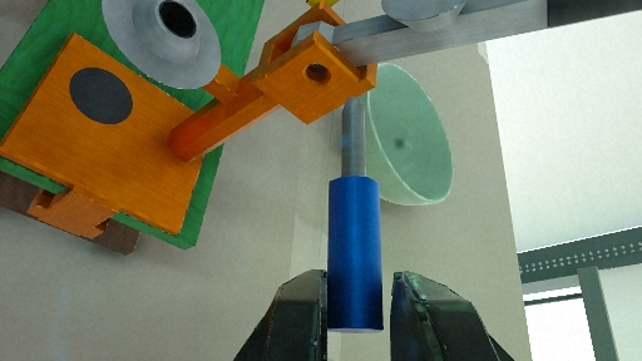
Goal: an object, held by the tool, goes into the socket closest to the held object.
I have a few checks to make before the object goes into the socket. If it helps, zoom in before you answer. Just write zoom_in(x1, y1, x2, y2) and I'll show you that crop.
zoom_in(280, 30, 500, 250)
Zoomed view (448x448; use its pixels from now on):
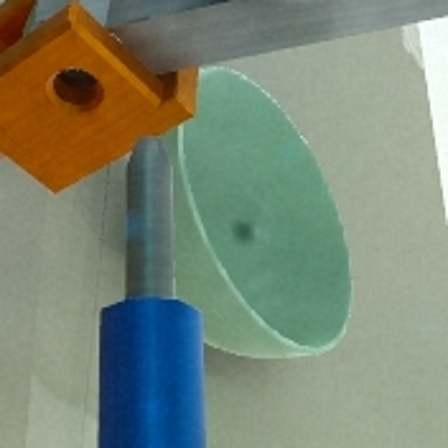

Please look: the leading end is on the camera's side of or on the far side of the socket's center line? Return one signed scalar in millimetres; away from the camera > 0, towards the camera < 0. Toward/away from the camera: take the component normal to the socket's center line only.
-3.2

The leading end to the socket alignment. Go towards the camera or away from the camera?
away

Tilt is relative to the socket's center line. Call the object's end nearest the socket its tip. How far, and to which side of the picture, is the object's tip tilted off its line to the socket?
6° to the left

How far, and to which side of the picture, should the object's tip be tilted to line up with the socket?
6° to the right

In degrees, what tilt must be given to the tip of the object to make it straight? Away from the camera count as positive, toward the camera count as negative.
+10°

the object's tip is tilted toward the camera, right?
yes

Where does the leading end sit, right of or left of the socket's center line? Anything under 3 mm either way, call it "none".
right

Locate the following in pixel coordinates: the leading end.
(148, 142)

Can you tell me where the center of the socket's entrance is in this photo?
(75, 90)

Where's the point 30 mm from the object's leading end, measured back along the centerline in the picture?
(150, 360)

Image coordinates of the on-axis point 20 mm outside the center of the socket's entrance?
(55, 202)

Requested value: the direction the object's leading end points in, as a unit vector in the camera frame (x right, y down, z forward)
[0.02, -0.92, 0.39]

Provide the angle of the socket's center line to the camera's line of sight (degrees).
45°

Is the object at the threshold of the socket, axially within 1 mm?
no

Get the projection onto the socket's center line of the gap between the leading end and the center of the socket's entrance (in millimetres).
10.6 mm

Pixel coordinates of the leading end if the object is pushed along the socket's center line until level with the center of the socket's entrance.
(155, 84)
